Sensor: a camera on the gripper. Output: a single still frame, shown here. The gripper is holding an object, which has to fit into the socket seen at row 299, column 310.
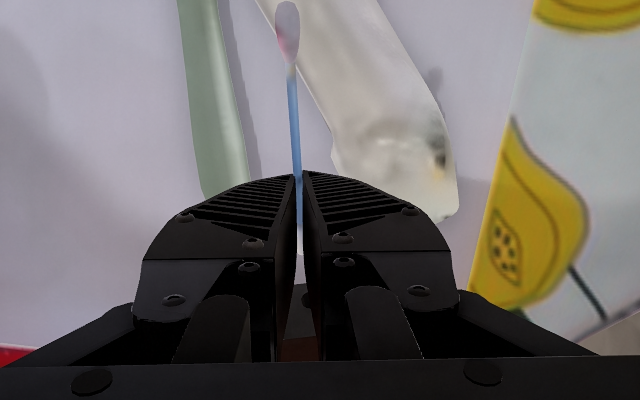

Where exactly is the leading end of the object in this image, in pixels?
(303, 252)
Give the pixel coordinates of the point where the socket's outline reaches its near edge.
(312, 308)
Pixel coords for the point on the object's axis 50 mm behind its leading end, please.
(293, 120)
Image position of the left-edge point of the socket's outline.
(301, 302)
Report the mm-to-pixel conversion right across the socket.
3.0
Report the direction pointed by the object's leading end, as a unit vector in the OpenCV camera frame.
[0.03, 0.75, 0.66]
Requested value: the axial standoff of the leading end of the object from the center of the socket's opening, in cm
1.65 cm
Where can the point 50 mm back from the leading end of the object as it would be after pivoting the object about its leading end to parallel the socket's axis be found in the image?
(275, 133)
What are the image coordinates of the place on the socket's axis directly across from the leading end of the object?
(304, 271)
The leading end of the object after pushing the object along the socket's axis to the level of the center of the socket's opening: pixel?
(309, 281)
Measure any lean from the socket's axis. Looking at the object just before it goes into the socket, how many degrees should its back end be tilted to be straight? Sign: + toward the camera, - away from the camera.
+5°
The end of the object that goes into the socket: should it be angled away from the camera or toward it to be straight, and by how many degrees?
Away from the camera, 5°
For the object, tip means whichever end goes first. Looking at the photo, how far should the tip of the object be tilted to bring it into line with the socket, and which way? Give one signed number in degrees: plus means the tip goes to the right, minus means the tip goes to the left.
6°
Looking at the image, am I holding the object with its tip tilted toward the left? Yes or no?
Yes
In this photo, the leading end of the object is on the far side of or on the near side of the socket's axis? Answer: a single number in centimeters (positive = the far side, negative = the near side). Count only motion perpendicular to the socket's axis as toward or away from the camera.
0.76
